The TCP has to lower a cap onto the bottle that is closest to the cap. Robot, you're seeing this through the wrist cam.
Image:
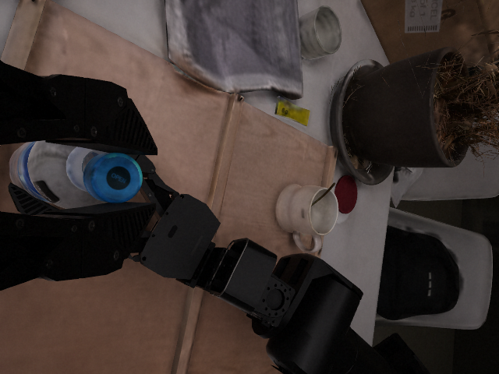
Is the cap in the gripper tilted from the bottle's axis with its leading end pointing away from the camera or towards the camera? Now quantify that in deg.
1° away

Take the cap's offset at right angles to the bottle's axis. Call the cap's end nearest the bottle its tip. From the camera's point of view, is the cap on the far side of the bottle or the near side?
The far side

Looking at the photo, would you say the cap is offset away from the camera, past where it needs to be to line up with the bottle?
Yes

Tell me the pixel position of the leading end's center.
(109, 177)

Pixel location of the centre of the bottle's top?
(101, 167)

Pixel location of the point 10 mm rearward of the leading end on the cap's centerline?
(114, 177)

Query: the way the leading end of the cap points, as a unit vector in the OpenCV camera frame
[-0.65, -0.05, 0.76]

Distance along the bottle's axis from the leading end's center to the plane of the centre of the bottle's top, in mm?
3.3 mm

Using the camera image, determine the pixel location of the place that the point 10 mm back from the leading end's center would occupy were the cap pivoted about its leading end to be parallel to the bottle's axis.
(114, 177)

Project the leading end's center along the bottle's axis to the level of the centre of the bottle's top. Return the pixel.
(107, 177)
